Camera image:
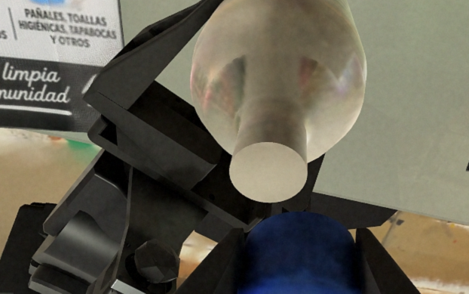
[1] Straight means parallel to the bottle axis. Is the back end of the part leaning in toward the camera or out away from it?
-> away
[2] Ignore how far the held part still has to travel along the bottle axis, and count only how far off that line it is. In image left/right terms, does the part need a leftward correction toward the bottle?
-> Yes
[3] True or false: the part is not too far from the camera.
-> False
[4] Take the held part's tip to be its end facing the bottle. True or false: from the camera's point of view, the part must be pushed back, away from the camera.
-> False
